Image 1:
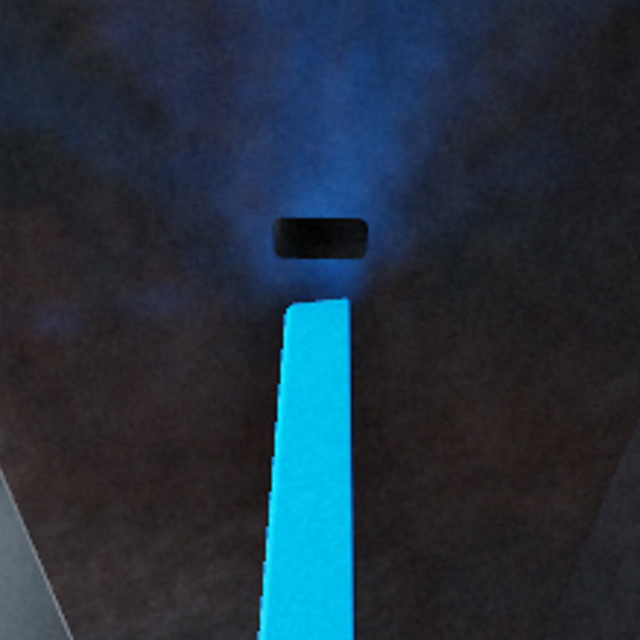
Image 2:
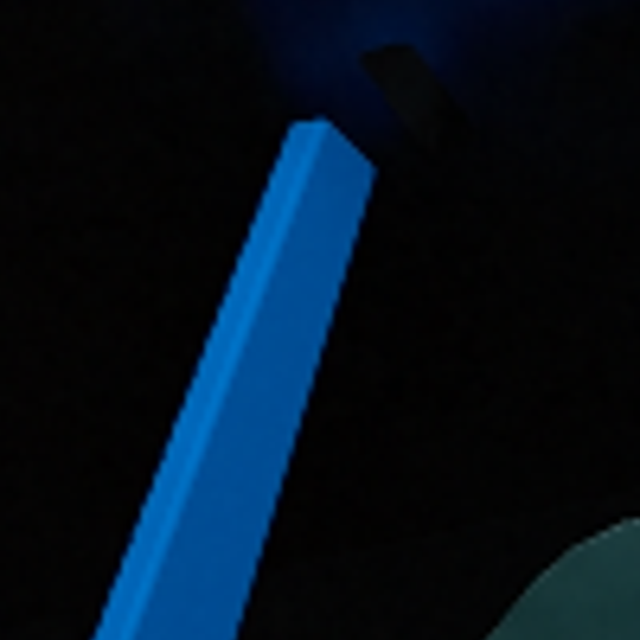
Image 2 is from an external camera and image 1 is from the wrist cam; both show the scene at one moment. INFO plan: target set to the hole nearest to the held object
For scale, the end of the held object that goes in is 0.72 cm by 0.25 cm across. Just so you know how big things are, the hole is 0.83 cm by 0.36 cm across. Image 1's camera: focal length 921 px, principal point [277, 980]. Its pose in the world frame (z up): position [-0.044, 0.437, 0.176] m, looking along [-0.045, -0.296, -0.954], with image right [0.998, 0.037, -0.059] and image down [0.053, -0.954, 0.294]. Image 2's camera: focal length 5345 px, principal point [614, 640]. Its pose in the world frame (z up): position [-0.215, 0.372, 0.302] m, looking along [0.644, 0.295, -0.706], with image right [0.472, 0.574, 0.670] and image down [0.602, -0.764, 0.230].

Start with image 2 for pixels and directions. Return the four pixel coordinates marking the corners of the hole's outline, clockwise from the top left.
[353, 54], [408, 39], [482, 139], [427, 154]

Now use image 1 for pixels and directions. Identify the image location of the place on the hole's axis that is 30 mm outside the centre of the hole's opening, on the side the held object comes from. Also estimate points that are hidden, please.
[300, 533]

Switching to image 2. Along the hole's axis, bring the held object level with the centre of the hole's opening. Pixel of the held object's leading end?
[342, 119]

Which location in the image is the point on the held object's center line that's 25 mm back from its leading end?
[215, 494]

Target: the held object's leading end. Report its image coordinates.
[336, 139]

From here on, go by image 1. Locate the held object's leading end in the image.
[319, 306]

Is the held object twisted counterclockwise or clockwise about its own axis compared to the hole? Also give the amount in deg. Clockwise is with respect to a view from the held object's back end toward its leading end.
clockwise, 3°

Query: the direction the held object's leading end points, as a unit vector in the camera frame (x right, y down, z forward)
[0.04, -0.99, 0.13]

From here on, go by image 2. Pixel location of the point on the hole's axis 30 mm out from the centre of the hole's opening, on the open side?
[311, 511]

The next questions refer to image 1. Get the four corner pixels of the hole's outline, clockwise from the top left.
[272, 216], [368, 218], [366, 259], [273, 258]

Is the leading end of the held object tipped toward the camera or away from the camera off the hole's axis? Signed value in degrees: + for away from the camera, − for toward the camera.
-5

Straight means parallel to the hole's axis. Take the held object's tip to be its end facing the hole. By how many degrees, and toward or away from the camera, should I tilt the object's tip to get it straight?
5 degrees, away from the camera.

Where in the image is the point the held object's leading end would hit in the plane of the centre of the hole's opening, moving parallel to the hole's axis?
[320, 293]

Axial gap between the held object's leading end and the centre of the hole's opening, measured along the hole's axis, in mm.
1.6 mm

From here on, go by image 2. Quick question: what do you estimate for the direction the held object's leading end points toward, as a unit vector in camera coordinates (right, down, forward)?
[0.23, -0.80, 0.55]

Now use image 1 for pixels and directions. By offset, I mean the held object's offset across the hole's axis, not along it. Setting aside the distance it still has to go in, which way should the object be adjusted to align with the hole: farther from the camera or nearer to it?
Nearer

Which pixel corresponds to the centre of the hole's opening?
[319, 238]

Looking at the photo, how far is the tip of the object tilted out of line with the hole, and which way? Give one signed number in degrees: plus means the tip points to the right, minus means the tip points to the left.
-2°

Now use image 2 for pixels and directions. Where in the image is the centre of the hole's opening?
[418, 97]

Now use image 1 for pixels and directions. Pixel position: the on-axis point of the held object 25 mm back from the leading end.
[310, 556]
